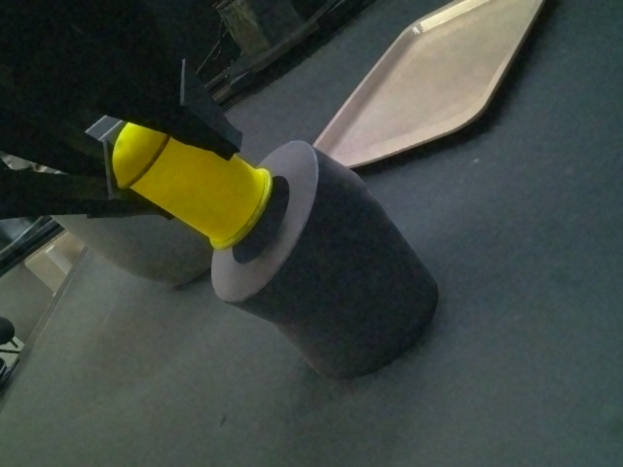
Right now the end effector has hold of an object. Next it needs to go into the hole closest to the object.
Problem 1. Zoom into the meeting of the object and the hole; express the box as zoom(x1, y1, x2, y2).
zoom(20, 90, 320, 390)
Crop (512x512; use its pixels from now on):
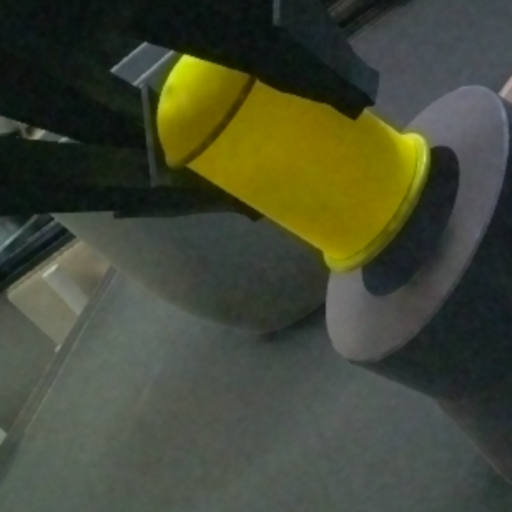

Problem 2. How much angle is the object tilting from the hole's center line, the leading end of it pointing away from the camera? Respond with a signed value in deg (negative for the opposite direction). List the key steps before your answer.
If it were straight, the object would be seen about 67° from end-on
It's seen about 67° from end-on
Its tail end leans 67 - 67 = 0°
Answer: 0

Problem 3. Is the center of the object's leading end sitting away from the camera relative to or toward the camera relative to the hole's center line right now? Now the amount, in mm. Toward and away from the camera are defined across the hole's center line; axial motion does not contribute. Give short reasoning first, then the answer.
Leading end at (378, 204), hole at (408, 219)
Gap along the axis ≈ 9.2 mm
Pushed straight in, it lands at (413, 222)
Its miss has a component of 5.5 px toward the camera
Scale that way ≈ 1.9 px/mm
Offset = 5.5 / 1.9 = 2.9 mm
Answer: toward, 2.9 mm

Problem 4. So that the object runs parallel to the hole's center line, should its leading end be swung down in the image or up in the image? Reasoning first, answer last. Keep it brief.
Leading end at (378, 204)
30 mm back along its center line: (262, 126)
If it were straight, that would be at (254, 139)
The difference has a component of 15.4 px up in the image
At about 5.02 px/mm, that's 15.4 / 5.02 = 3.1 mm
Its tail end leans asin(3.1 / 30) = 6° that way, so its leading end points down in the image
Answer: up
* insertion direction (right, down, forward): [0.77, 0.41, 0.49]
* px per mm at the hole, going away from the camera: 1.9
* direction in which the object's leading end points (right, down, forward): [0.72, 0.50, 0.49]
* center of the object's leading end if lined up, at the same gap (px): (374, 201)
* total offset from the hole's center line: 2.9 mm
